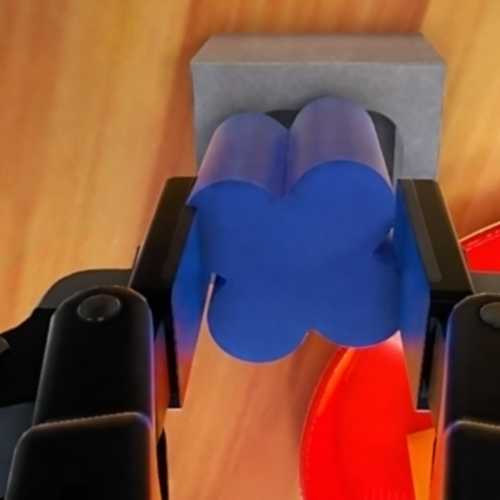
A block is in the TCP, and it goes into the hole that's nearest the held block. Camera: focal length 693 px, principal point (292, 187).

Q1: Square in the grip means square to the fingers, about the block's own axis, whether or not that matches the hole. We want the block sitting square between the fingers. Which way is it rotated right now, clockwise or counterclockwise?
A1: Right now it's rotated counterclockwise, by 11°.
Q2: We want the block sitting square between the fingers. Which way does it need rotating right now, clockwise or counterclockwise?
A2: It needs rotating clockwise, by 11°.
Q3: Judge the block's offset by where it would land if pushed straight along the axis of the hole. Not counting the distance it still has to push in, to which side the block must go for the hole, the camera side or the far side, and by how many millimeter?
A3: To the far side, 3 mm.
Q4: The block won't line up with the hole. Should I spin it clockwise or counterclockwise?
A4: Spin it 11° clockwise.
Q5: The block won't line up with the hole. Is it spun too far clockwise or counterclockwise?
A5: It's spun 11° too far counterclockwise.
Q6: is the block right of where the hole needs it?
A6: no
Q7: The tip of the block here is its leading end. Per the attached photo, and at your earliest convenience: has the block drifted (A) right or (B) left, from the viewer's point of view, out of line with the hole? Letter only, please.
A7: B
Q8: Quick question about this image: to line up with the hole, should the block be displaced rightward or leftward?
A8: It should be displaced rightward.
